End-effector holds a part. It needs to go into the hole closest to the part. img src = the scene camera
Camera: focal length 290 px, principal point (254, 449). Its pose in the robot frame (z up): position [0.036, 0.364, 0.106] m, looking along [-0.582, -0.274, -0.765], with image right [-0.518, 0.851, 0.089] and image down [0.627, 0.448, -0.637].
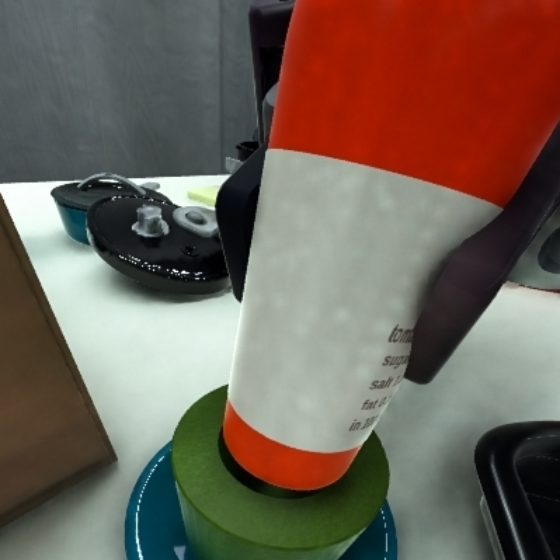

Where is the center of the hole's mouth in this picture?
(281, 443)
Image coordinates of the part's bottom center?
(283, 446)
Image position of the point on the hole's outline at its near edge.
(268, 496)
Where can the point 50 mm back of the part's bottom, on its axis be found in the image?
(370, 208)
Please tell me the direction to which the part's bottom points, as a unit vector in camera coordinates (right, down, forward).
[-0.20, 0.72, 0.66]
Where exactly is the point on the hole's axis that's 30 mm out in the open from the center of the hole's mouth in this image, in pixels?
(305, 347)
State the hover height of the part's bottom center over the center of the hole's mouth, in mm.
2.9 mm
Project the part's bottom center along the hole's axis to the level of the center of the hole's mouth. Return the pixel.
(282, 453)
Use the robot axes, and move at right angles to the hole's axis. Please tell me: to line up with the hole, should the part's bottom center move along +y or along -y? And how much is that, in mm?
-y, 1.9 mm
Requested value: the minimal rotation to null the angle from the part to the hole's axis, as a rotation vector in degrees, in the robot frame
[1, 10, 0]
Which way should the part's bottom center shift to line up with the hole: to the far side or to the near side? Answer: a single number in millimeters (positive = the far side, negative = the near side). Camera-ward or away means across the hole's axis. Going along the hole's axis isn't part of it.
3.7
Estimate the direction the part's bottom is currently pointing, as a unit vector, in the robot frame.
[0.17, -0.03, -0.99]
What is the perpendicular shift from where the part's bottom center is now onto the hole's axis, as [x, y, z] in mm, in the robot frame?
[-3.3, -1.9, 0.0]
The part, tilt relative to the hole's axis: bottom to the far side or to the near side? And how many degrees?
near side, 8.9 degrees
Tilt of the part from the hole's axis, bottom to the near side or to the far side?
near side
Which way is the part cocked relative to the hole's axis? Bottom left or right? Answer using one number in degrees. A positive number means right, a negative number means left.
-4.2
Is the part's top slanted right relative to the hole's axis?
yes
